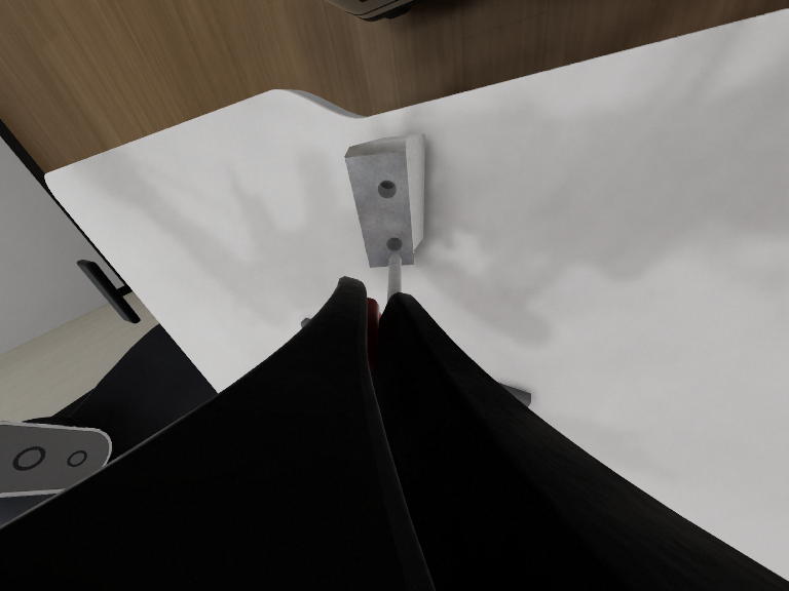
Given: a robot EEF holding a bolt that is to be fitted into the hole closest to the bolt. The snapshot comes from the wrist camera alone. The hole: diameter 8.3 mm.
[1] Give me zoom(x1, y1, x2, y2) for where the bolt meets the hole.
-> zoom(340, 210, 450, 320)
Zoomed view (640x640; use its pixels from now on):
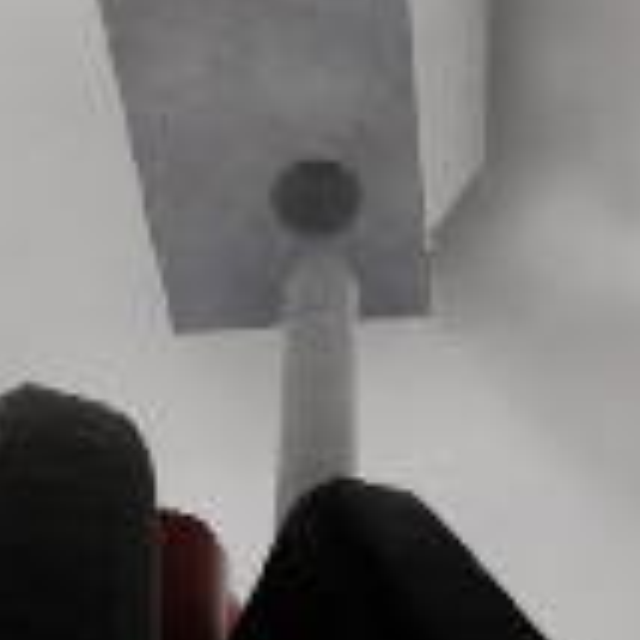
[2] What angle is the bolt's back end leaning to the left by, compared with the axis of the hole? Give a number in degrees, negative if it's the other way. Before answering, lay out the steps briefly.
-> Leading end at [322, 259]
20 mm back along its center line: [317, 434]
If it were straight, that would be at [317, 418]
The difference has a component of 1.3 px to the right
At about 13.2 px/mm, that's 1.3 / 13.2 = 0.1 mm
Its back end leans asin(0.1 / 20) = 0° that way
Answer: 0
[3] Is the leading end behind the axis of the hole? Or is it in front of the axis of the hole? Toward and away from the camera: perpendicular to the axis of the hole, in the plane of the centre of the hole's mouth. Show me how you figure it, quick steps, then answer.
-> Leading end at [322, 259], hole at [316, 198]
Gap along the axis ≈ 11.9 mm
Pushed straight in, it lands at [325, 180]
Its miss has a component of 18.5 px toward the viewer
Scale that way ≈ 9.38 px/mm
Offset = 18.5 / 9.38 = 2.0 mm
Answer: in front
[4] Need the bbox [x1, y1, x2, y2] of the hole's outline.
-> [270, 159, 362, 236]
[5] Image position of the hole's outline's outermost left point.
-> [270, 196]
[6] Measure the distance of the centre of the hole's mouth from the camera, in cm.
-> 14.3 cm
